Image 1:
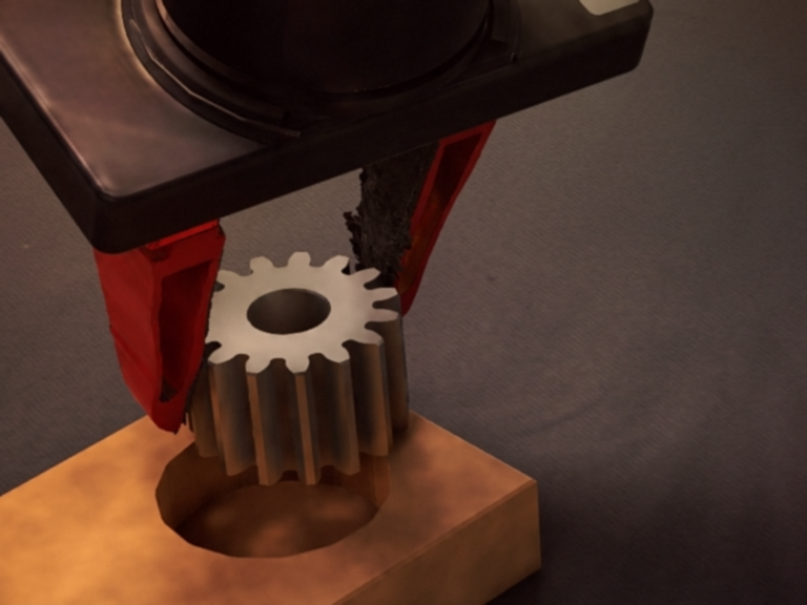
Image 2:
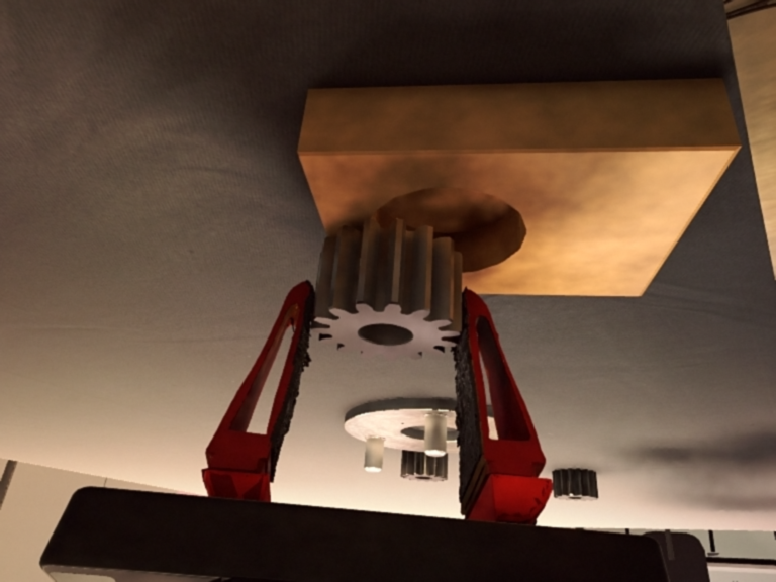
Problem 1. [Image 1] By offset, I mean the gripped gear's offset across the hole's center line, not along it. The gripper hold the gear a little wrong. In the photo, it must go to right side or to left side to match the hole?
Left side

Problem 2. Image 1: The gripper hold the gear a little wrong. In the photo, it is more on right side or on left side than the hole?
Right side

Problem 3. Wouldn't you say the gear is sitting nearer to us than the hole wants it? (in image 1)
No

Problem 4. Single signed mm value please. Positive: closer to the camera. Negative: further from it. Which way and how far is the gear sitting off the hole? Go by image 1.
-18.8

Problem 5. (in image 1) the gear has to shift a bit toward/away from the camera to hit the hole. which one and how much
toward, 18.8 mm
